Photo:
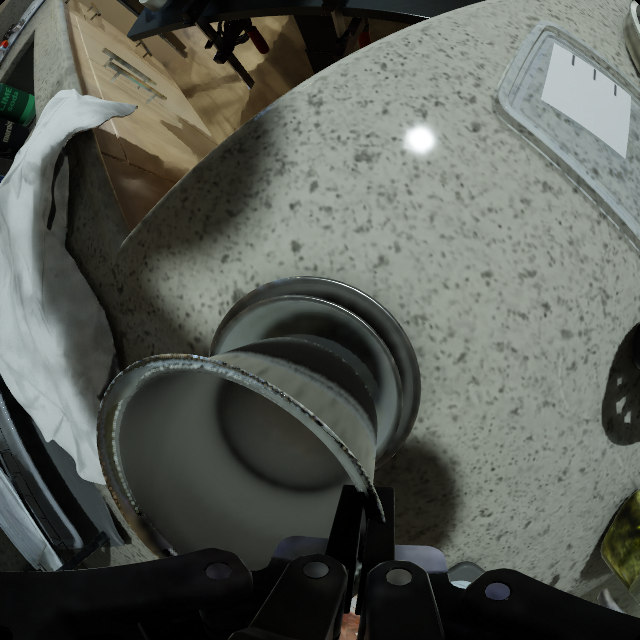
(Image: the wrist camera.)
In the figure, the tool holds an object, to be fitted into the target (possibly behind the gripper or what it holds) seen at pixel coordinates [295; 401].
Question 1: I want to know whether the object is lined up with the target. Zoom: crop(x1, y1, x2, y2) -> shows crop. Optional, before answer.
crop(160, 200, 490, 530)
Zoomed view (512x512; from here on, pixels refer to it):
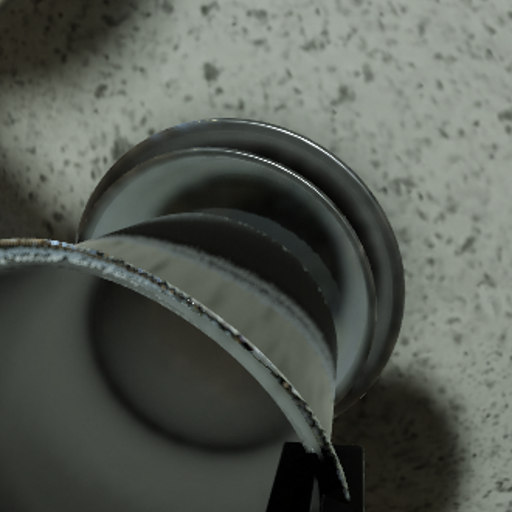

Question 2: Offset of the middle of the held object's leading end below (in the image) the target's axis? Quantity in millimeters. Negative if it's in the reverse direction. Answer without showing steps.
+9.0

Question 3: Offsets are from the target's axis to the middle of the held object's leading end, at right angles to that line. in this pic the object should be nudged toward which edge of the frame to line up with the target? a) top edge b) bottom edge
a

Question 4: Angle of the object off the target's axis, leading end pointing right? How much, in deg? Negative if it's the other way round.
+1

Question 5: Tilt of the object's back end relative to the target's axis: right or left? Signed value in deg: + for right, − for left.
-1

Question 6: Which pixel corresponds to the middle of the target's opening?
(210,311)

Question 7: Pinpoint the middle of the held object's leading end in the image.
(203,342)

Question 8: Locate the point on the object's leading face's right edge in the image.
(335,354)

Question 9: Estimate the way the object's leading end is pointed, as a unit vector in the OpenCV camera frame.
[0.23, -0.10, 0.97]

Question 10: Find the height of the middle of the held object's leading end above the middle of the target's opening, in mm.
6.3 mm

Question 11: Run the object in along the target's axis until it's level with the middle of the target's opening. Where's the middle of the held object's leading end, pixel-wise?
(208,335)

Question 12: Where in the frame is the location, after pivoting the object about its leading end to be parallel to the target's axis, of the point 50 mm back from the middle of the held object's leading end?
(144,422)

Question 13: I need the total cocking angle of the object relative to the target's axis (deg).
1°
